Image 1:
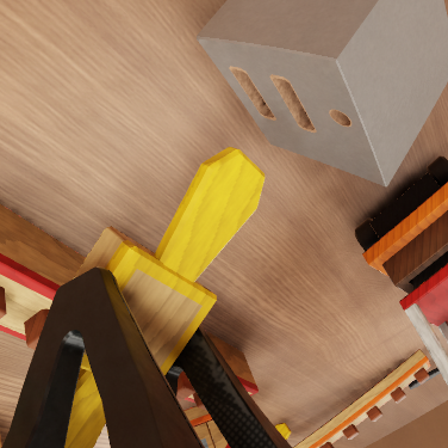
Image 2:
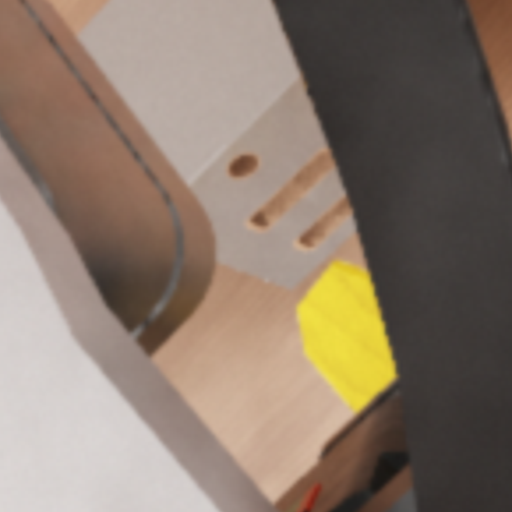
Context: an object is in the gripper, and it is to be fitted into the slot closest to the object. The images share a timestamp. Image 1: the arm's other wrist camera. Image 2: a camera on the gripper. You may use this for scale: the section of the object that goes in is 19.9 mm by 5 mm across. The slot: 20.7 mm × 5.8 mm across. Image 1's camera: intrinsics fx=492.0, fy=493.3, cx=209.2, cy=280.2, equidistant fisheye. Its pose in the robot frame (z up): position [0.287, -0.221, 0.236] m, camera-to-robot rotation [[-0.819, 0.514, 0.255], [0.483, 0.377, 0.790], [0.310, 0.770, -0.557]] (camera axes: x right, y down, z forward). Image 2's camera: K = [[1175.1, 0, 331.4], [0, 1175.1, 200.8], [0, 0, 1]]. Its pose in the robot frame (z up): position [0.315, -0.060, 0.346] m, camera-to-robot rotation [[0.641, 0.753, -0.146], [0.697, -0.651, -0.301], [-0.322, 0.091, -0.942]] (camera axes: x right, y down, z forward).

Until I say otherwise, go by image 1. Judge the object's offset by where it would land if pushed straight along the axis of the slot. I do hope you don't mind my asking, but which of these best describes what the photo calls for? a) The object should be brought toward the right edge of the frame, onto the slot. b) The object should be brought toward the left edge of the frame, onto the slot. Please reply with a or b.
a
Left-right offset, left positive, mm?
1 mm
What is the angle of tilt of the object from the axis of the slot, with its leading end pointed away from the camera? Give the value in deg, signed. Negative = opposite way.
-5
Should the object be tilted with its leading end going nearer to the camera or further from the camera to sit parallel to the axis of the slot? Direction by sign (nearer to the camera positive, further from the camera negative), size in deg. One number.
-5
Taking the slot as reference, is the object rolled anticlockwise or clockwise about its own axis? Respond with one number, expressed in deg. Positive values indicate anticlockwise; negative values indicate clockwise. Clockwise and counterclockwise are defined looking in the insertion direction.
9
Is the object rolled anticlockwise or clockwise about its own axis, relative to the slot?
Anticlockwise
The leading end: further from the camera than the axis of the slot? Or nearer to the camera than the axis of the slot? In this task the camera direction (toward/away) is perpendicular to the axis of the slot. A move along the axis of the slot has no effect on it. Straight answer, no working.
Nearer
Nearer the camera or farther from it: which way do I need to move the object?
Farther from it.
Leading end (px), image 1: [248, 160]
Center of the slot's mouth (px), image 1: [294, 104]
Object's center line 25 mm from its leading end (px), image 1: [191, 244]
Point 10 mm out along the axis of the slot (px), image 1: [274, 133]
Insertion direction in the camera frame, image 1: [0.57, -0.82, 0.05]
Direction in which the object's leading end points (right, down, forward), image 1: [0.56, -0.83, -0.04]
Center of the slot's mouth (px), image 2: [293, 190]
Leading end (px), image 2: [321, 283]
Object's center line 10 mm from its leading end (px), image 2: [348, 324]
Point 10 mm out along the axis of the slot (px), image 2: [314, 228]
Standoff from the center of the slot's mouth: 21 mm
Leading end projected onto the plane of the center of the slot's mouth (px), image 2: [276, 200]
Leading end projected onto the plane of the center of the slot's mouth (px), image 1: [293, 97]
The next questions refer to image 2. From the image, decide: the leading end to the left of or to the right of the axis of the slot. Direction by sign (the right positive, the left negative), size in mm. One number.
-4
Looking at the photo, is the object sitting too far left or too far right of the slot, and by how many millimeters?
Too far left, 4 mm
